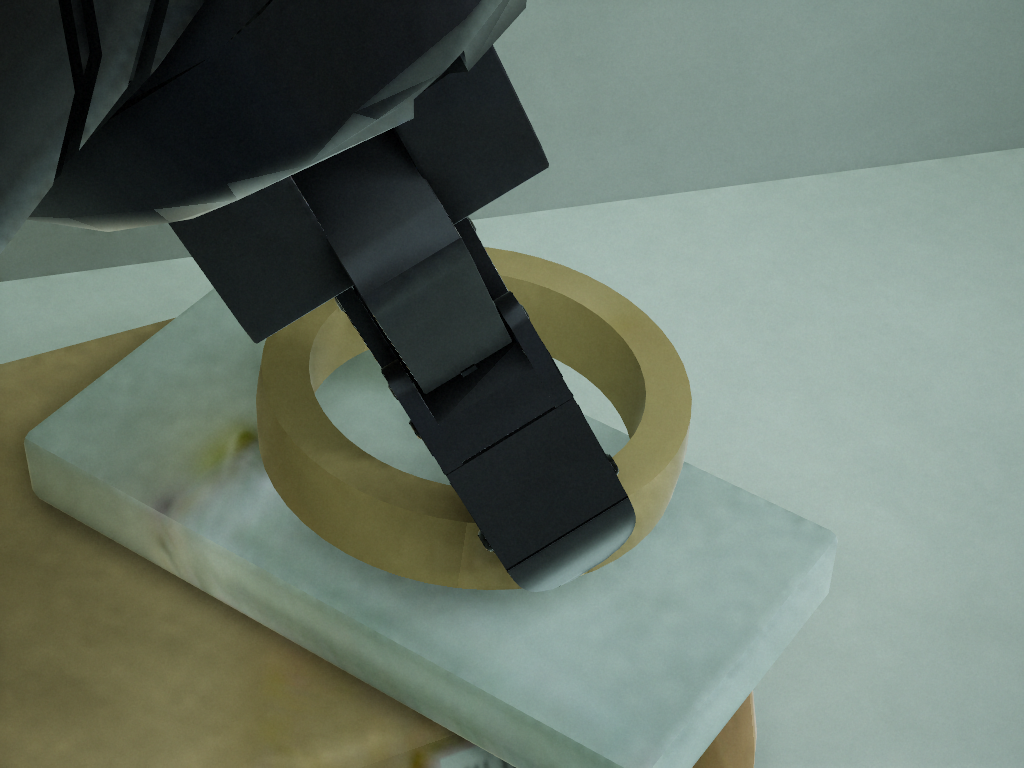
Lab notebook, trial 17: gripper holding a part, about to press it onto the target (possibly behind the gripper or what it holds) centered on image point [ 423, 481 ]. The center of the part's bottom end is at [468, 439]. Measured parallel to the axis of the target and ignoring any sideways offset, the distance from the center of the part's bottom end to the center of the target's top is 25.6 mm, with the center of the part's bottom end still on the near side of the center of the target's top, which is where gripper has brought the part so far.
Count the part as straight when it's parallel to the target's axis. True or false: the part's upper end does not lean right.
false

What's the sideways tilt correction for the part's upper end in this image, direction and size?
Left, 6°

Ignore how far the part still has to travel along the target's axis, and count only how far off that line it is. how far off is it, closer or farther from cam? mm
closer, 12.7 mm

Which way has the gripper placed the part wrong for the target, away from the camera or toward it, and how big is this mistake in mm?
Toward the camera, 12.7 mm.

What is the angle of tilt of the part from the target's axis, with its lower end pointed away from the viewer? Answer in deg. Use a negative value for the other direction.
-1

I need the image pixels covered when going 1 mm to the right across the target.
4.1

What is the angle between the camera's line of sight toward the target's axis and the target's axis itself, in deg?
46°

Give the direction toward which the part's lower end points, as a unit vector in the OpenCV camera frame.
[-0.13, 0.76, 0.64]

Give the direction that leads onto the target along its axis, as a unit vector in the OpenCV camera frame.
[-0.02, 0.75, 0.66]

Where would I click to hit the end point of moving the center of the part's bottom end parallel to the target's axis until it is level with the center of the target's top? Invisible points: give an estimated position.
[468, 518]

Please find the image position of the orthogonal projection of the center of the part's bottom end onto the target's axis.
[422, 402]

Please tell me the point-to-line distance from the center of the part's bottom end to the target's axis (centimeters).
1.67 cm
